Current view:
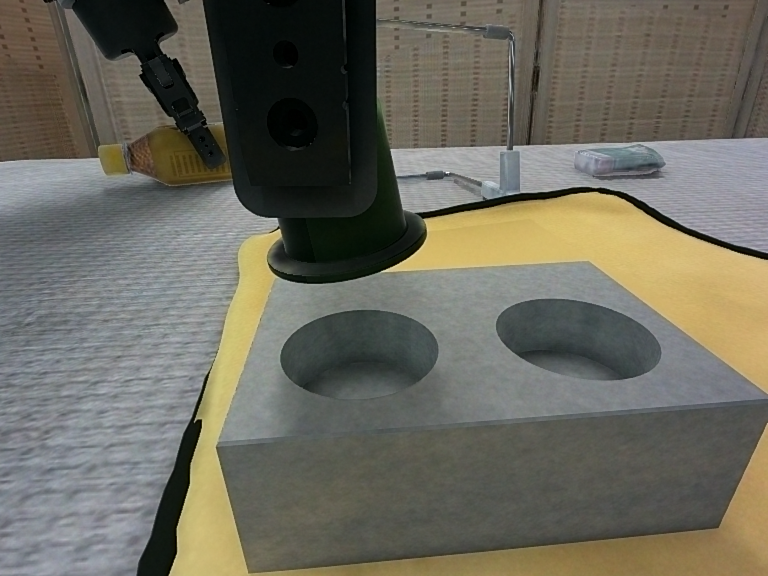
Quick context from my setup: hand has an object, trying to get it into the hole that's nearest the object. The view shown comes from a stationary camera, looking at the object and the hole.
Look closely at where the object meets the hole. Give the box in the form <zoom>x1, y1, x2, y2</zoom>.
<zoom>170, 170, 440, 440</zoom>
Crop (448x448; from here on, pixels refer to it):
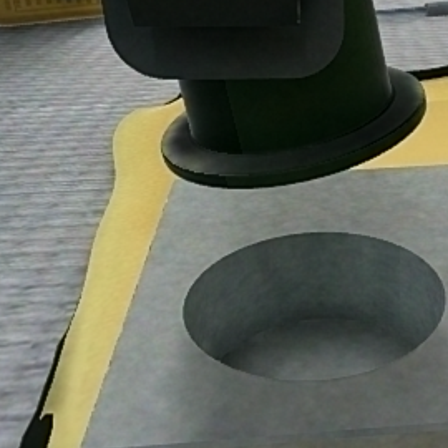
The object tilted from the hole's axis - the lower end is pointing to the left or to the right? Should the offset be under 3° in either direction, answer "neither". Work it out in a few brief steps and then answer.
Lower end at (295, 124)
10 mm back along its center line: (278, 50)
If it were straight, that would be at (290, 48)
The difference has a component of 12.3 px to the left
At about 8.15 px/mm, that's 12.3 / 8.15 = 1.5 mm
Its top leans asin(1.5 / 10) = 9° that way, so its lower end points to the right
Final answer: right
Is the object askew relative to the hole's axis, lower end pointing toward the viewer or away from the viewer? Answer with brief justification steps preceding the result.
If it were straight, the object would be seen about 70° from end-on
It's seen about 68° from end-on
Its top leans 70 - 68 = 2° toward the viewer, so its lower end points away from the viewer
Final answer: away
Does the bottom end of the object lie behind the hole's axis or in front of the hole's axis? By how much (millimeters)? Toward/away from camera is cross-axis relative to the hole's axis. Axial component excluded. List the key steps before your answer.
Lower end at (295, 124), hole at (315, 294)
Gap along the axis ≈ 24.3 mm
Pushed straight in, it lands at (305, 283)
Its miss has a component of 11.1 px away from the viewer
Scale that way ≈ 3.85 px/mm
Offset = 11.1 / 3.85 = 2.9 mm
Final answer: 2.9 mm behind
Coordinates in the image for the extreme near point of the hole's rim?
(321, 379)
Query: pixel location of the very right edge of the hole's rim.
(443, 285)
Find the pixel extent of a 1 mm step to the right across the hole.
7.1
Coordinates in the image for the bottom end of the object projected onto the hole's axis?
(305, 131)
